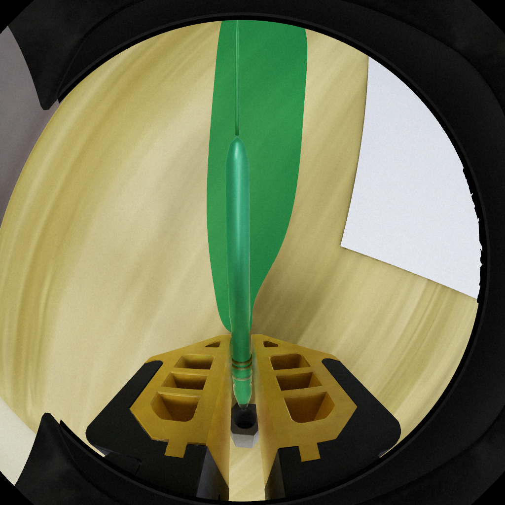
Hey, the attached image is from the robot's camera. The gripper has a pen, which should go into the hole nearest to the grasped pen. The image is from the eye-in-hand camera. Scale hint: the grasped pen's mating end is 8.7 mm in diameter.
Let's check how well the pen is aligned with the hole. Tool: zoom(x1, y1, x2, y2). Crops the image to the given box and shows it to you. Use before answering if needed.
zoom(210, 340, 310, 440)
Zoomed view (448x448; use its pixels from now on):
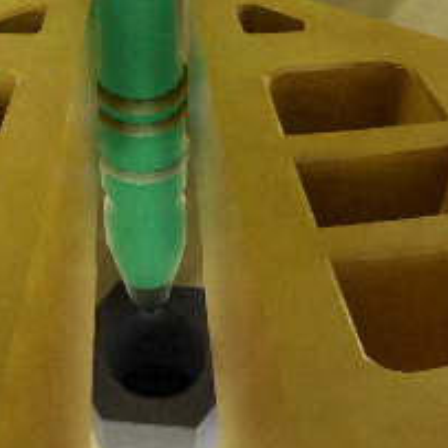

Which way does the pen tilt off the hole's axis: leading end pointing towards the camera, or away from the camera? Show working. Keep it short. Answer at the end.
Leading end at (149,309)
30 mm back along its center line: (142,148)
If it were straight, that would be at (147,215)
The difference has a component of 72.2 px away from the camera
At about 8.79 px/mm, that's 72.2 / 8.79 = 8.2 mm
Its tail end leans asin(8.2 / 30) = 16° that way, so its leading end points towards the camera
Final answer: towards

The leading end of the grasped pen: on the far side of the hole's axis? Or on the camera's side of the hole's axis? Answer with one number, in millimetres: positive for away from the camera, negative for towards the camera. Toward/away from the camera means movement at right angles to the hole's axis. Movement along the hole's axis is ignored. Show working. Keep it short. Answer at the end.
Leading end at (149,309), hole at (156,353)
Gap along the axis ≈ 6.3 mm
Pushed straight in, it lands at (150,323)
Its miss has a component of 29.2 px away from the camera
Scale that way ≈ 7.2 px/mm
Offset = 29.2 / 7.2 = 4.1 mm
Final answer: 4.1

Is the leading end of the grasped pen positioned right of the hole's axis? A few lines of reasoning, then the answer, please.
Leading end at (149,309), hole at (156,353)
Gap along the axis ≈ 6.3 mm
Pushed straight in, it lands at (150,323)
Its miss has a component of 5.1 px left
Scale that way ≈ 8.17 px/mm
Offset = 5.1 / 8.17 = 0.6 mm
Final answer: no
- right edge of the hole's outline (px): (207,351)
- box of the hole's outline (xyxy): [105, 309, 206, 397]
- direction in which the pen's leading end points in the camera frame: [0.00, 0.96, 0.29]
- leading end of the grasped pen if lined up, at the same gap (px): (155,339)
